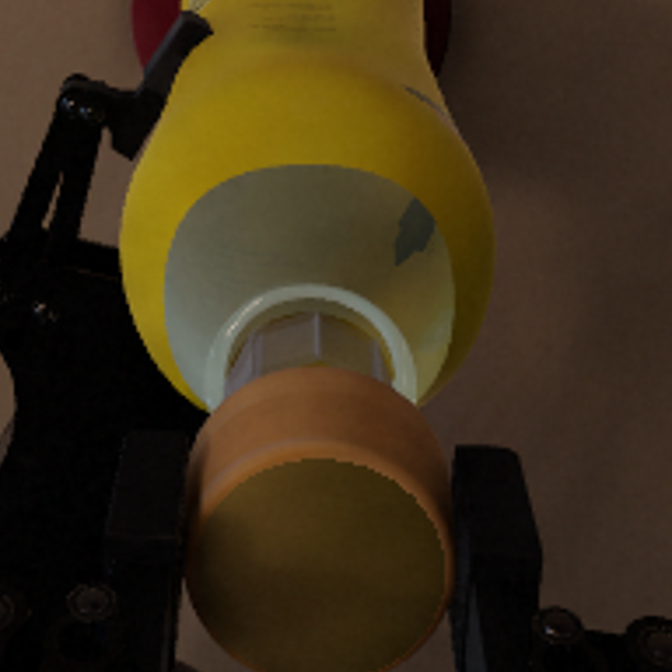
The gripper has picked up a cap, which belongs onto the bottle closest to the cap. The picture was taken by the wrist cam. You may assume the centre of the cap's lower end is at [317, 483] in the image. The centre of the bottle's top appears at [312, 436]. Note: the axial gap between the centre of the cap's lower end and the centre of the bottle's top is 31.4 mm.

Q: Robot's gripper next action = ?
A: Shift the cap 12.7 mm further from the camera. Then slide it straight on.
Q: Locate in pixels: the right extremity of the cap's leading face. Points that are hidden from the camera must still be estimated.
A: [448, 481]
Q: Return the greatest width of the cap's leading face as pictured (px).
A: 262
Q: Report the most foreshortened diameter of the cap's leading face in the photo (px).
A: 235
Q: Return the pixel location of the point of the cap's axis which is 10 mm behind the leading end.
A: [318, 536]
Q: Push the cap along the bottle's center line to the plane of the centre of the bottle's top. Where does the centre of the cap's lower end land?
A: [312, 353]
